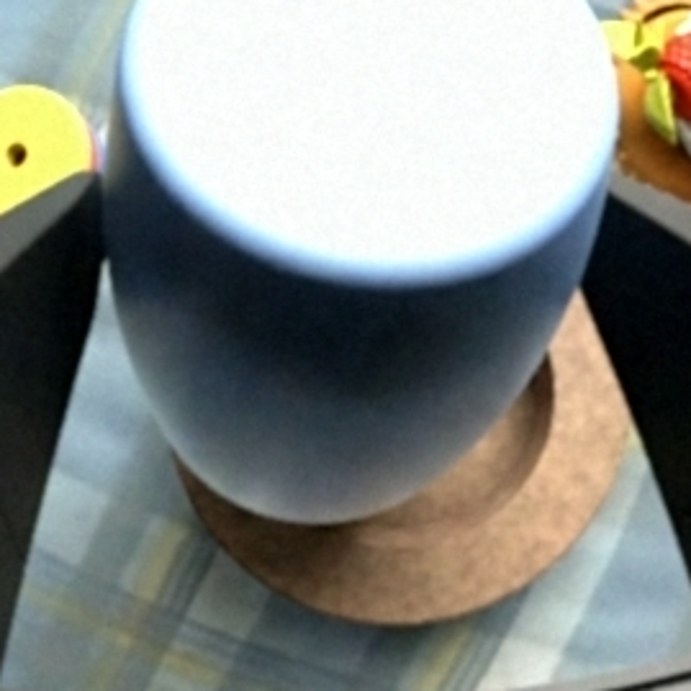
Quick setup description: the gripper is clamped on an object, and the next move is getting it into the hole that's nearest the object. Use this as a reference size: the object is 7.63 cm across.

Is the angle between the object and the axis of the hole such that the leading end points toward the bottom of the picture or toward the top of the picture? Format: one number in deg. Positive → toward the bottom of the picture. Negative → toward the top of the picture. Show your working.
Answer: Leading end at (318, 352)
50 mm back along its center line: (335, 262)
If it were straight, that would be at (301, 352)
The difference has a component of 91.0 px toward the top of the picture
At about 6.23 px/mm, that's 91.0 / 6.23 = 14.6 mm
Its tail end leans asin(14.6 / 50) = 17° that way, so its leading end points toward the bottom of the picture
Answer: 17

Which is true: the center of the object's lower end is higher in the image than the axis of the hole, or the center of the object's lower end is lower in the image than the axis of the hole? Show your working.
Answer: Leading end at (318, 352), hole at (403, 398)
Gap along the axis ≈ 19.6 mm
Pushed straight in, it lands at (322, 351)
Its miss has a component of 47.8 px toward the top of the picture
Scale that way ≈ 4.0 px/mm
Offset = 47.8 / 4.0 = 12.0 mm
Answer: higher

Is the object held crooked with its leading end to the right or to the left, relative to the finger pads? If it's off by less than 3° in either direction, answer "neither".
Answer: neither

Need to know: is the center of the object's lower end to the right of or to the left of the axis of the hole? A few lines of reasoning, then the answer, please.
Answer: Leading end at (318, 352), hole at (403, 398)
Gap along the axis ≈ 19.6 mm
Pushed straight in, it lands at (322, 351)
Its miss has a component of 81.0 px to the left
Scale that way ≈ 4.05 px/mm
Offset = 81.0 / 4.05 = 20.0 mm
Answer: left

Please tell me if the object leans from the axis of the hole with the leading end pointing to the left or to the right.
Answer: left

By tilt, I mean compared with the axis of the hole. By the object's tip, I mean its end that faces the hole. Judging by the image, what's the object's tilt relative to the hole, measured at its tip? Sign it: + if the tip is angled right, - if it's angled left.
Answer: -6°

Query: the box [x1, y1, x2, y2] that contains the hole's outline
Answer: [248, 244, 555, 548]

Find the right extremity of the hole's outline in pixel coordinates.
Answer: (555, 391)

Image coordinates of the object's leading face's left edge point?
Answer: (147, 345)

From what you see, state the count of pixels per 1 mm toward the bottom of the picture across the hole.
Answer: 4.0
